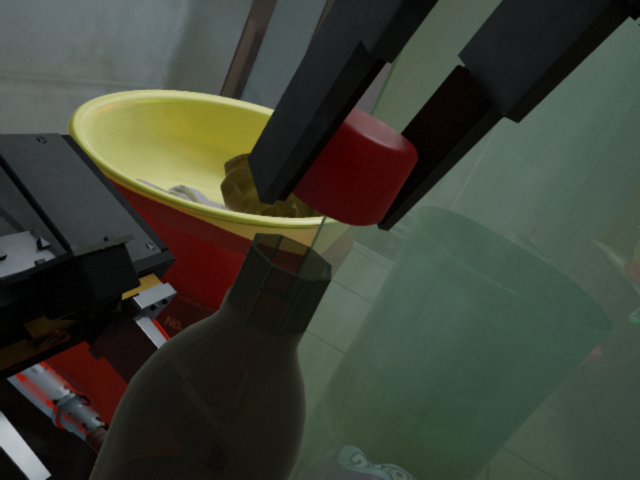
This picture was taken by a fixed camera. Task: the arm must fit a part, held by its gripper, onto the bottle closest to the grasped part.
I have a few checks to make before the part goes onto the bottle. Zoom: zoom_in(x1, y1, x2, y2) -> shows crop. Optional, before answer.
zoom_in(220, 80, 450, 310)
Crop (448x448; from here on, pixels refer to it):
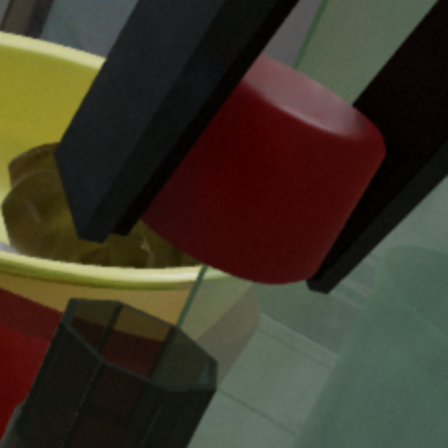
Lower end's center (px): [211, 228]
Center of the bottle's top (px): [142, 342]
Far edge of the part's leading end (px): [225, 199]
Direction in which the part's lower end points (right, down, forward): [-0.44, 0.80, 0.40]
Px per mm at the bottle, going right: 6.9
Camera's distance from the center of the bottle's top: 15.5 cm
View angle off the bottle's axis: 67.1°
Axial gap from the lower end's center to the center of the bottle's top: 19.5 mm
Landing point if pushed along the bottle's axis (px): [156, 343]
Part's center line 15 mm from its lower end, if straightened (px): [257, 132]
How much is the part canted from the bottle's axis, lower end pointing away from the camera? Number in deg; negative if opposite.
3.4
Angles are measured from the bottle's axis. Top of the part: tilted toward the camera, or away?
Toward
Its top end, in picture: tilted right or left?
right
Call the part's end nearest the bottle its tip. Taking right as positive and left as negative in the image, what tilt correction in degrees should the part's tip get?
2.4°
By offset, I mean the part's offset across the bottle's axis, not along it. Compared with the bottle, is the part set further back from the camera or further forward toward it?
Further back
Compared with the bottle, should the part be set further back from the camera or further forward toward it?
Further forward
